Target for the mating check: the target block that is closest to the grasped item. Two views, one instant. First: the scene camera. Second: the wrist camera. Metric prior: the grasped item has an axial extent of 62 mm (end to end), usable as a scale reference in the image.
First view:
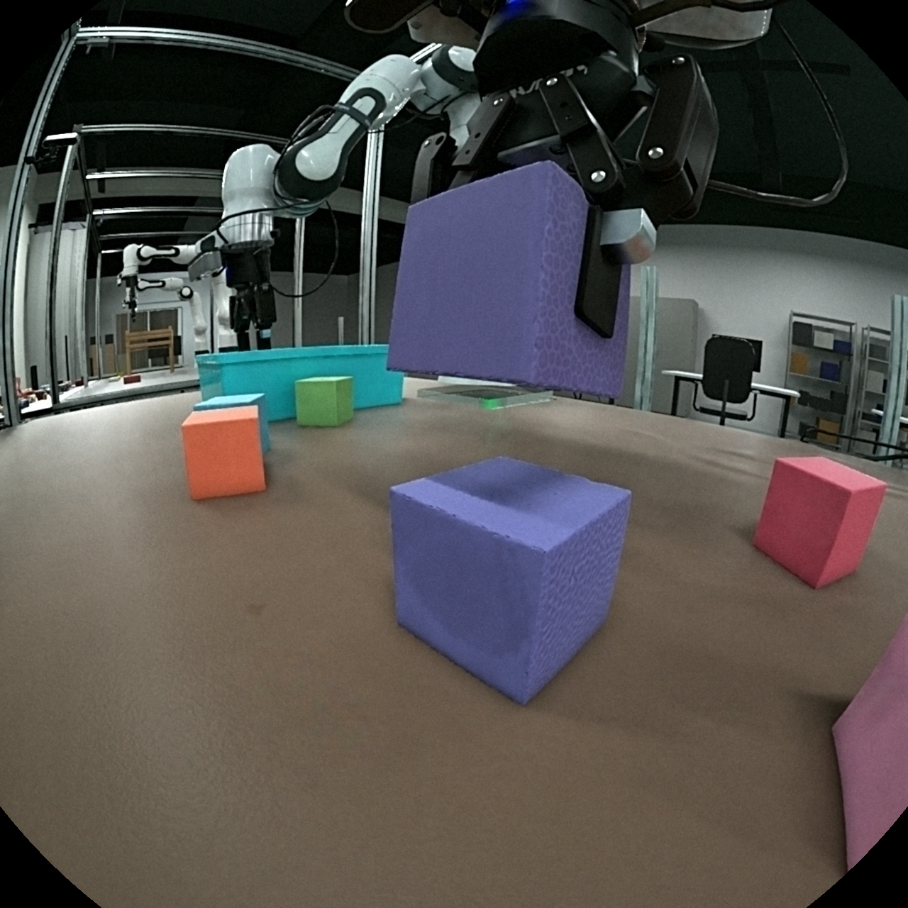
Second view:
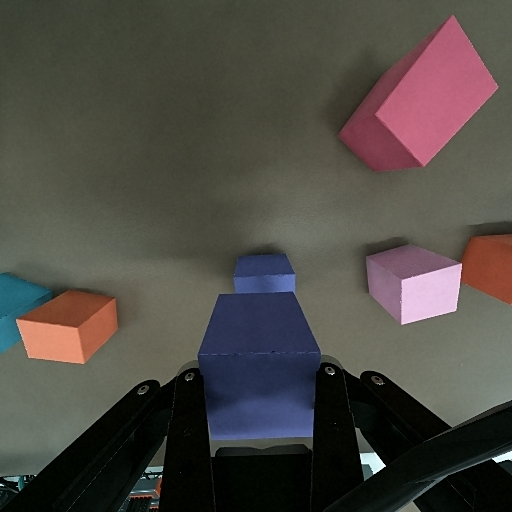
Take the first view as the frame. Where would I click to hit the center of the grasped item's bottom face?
[507, 383]
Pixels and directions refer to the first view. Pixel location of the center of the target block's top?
[516, 488]
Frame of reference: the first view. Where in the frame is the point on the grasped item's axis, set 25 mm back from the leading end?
[515, 311]
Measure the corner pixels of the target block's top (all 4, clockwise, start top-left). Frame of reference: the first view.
[386, 485], [501, 453], [634, 489], [544, 554]
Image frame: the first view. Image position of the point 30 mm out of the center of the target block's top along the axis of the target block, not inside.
[522, 400]
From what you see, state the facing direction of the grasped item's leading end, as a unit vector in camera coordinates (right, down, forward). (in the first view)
[-0.11, 0.98, 0.19]
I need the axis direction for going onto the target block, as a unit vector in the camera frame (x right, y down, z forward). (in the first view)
[-0.02, 0.96, 0.27]
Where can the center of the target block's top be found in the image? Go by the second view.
[265, 301]
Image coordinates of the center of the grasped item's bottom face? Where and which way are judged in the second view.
[257, 323]
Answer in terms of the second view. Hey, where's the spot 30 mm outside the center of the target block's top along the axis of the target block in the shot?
[268, 322]
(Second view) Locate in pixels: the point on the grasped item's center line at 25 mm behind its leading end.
[258, 345]
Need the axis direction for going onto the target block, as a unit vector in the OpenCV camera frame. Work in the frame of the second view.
[-0.02, -0.37, 0.93]
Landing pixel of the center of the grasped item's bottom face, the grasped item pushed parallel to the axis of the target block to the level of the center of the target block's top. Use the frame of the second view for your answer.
[256, 299]
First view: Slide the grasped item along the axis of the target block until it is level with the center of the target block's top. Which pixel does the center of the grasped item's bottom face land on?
[501, 479]
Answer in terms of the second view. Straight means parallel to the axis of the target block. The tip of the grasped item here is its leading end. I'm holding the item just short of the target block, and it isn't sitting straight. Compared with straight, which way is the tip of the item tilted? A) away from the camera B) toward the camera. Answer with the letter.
A
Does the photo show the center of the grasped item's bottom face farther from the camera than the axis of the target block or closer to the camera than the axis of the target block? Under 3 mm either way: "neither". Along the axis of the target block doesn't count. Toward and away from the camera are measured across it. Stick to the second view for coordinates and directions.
Closer
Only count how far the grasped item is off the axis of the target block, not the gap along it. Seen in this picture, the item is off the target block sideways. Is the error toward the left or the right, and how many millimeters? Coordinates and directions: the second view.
Toward the left, 9.5 mm
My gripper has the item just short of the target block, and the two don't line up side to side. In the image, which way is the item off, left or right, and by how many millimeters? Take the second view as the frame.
Left, 9.5 mm
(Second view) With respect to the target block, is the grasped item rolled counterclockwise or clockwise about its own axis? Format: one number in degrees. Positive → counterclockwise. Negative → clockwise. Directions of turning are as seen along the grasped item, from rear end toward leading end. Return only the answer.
-1
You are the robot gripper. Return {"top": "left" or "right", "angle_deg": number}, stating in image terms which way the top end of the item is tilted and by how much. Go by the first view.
{"top": "right", "angle_deg": 4}
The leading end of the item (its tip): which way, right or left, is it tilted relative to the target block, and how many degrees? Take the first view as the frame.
Left, 4°
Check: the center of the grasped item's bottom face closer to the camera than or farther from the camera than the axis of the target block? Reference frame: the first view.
Farther
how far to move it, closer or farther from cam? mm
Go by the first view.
closer, 9.0 mm
